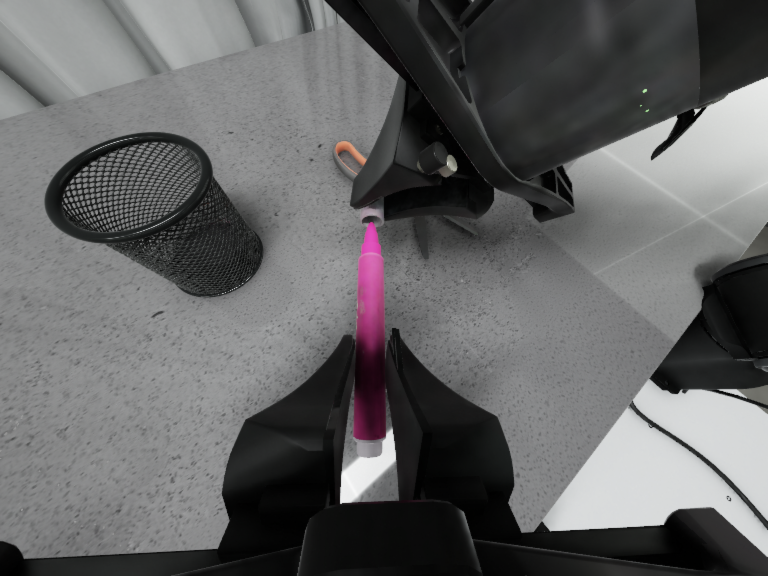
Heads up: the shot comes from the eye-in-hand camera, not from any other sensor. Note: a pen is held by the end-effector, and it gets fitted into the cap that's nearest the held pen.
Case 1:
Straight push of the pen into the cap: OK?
Yes. It's lined up and straight, so push it straight in.

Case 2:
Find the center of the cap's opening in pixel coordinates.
[371, 221]

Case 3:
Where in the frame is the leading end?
[371, 222]

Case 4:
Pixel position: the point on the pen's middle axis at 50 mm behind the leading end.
[370, 299]

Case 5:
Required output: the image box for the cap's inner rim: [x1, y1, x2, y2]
[361, 215, 381, 227]

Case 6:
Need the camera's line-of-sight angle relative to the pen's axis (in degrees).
54.8 deg

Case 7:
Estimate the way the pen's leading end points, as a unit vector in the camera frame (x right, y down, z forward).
[-0.01, -0.94, 0.35]

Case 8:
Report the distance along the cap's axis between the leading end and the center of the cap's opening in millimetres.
0.6 mm

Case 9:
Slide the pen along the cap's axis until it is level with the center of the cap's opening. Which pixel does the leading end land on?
[371, 221]

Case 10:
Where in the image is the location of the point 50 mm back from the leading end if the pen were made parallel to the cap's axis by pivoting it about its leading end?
[371, 298]

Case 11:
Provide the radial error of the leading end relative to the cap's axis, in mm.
0.4 mm
